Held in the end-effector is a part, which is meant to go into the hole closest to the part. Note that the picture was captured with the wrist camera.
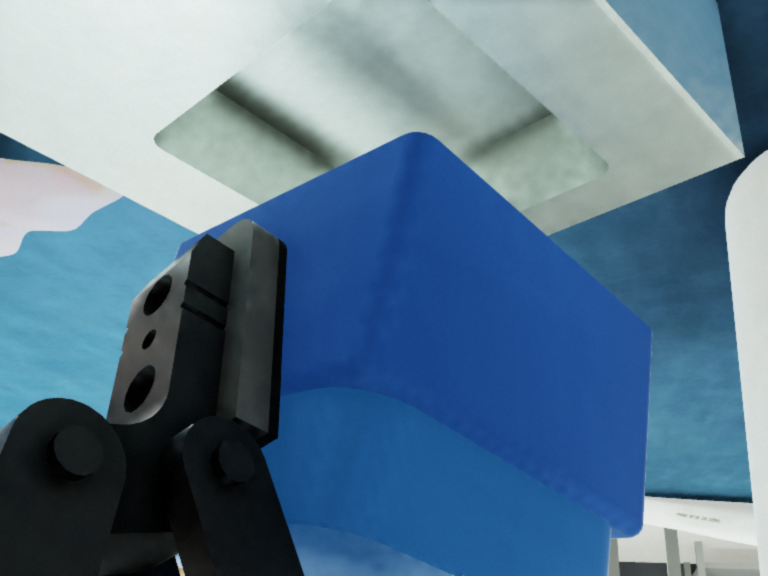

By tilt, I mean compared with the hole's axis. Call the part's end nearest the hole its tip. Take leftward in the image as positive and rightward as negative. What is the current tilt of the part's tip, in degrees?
-8°
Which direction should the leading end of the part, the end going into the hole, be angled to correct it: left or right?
left
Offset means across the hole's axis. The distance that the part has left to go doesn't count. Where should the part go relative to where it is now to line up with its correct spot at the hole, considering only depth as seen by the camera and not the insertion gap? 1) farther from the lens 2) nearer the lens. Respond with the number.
2
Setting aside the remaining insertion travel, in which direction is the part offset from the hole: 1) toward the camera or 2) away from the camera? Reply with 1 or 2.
2
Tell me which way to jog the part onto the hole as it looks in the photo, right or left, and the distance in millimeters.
Left, 7.6 millimeters
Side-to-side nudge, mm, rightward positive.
-7.6 mm
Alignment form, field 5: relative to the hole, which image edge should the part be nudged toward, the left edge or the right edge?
Left edge
